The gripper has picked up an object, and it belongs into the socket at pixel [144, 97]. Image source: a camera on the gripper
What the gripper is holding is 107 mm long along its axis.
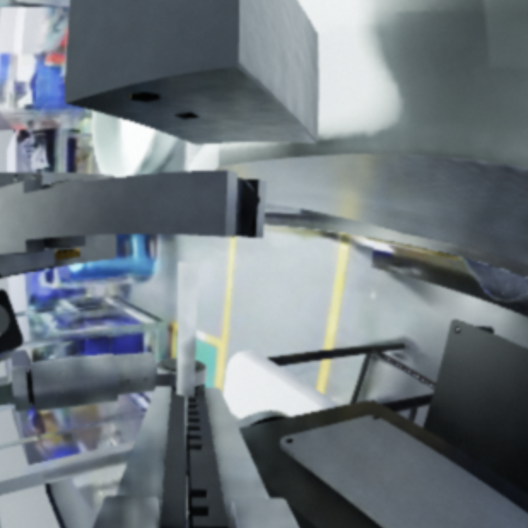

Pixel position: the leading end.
(188, 262)
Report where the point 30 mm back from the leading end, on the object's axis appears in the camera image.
(185, 399)
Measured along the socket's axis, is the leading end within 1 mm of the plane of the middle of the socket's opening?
no
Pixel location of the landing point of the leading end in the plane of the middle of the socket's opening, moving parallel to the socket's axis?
(191, 96)
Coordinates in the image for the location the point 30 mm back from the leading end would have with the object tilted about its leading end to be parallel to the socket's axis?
(185, 401)
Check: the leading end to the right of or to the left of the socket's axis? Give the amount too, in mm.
right, 9 mm
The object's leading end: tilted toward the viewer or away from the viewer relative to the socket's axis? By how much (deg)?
toward, 2°
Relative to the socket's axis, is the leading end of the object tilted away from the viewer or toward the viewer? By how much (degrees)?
toward, 2°
